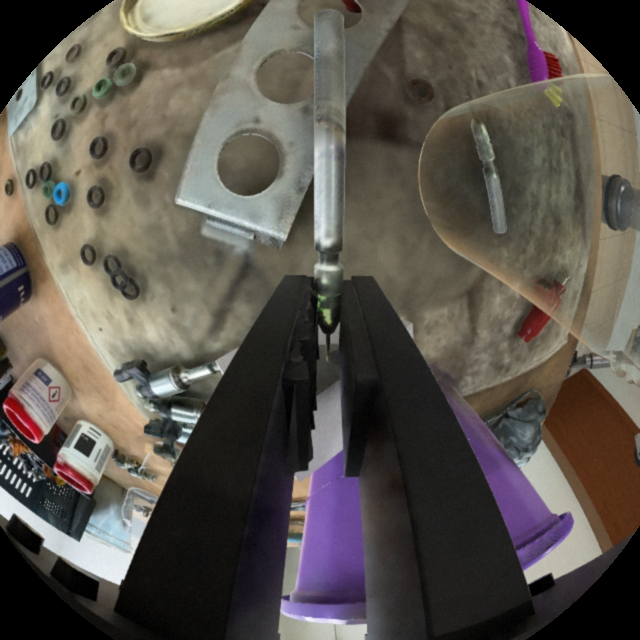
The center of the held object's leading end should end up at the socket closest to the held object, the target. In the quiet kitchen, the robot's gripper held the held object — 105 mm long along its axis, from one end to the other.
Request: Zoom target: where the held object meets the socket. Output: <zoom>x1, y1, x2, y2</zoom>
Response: <zoom>250, 260, 400, 410</zoom>
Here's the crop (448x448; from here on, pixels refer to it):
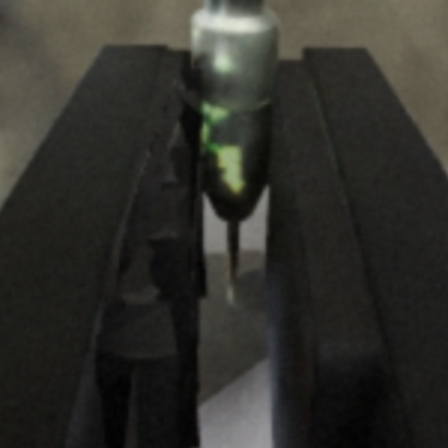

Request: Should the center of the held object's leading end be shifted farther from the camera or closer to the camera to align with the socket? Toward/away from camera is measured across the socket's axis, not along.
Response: Farther

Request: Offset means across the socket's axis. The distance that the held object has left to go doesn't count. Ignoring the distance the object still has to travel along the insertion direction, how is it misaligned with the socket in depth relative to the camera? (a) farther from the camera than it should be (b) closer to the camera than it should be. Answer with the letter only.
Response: b

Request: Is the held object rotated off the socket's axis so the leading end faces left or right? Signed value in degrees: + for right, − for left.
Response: -12.5

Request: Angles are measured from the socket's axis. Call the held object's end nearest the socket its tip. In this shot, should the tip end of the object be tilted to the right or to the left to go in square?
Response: It should be tilted to the right.

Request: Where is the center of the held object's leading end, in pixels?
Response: (232, 302)

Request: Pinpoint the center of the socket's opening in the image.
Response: (260, 289)

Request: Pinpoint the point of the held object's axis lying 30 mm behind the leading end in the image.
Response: (236, 46)

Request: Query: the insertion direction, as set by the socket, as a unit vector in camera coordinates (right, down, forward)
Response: [0.22, 0.84, 0.50]

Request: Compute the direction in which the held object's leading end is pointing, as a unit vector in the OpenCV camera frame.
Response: [0.00, 0.86, 0.50]

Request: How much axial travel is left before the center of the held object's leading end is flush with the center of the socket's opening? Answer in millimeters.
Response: 3.0 mm

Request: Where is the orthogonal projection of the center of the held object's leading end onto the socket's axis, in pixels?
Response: (255, 270)

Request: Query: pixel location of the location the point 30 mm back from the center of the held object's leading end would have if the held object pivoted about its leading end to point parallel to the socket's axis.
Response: (165, 54)

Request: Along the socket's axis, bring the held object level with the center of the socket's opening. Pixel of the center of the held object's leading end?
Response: (237, 322)
